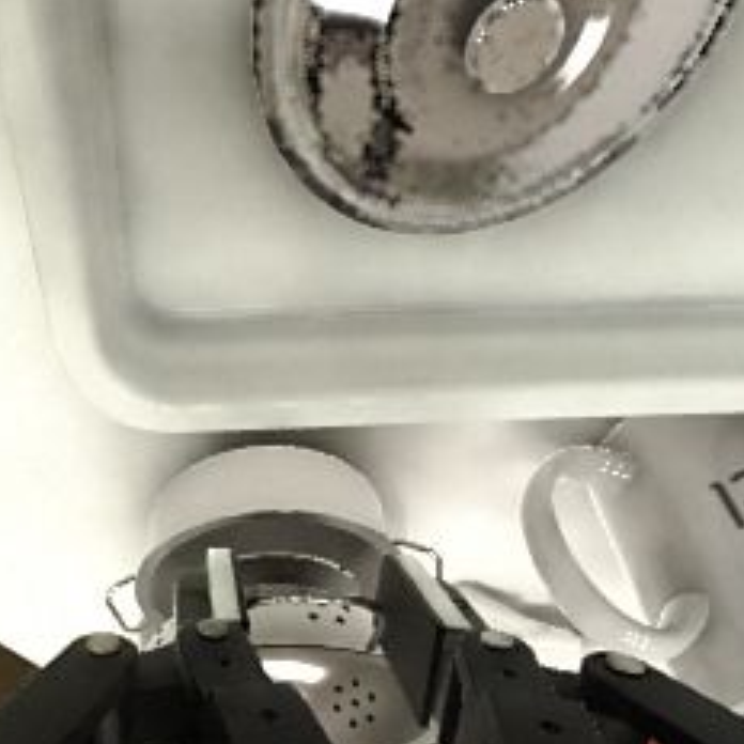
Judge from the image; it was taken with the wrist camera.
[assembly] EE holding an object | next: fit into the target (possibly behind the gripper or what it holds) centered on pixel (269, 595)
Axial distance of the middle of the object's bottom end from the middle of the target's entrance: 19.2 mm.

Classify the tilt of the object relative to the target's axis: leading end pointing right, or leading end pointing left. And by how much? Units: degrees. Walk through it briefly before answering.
Leading end at [270, 600]
20 mm back along its center line: [273, 657]
If it were straight, that would be at [274, 656]
The difference has a component of 0.9 px left
At about 3.31 px/mm, that's 0.9 / 3.31 = 0.3 mm
Its tail end leans asin(0.3 / 20) = 1° that way, so its leading end points right
So: 1° right
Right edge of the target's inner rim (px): [395, 588]
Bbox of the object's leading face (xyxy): [183, 552, 360, 639]
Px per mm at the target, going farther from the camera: 1.4
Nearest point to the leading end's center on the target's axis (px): [272, 641]
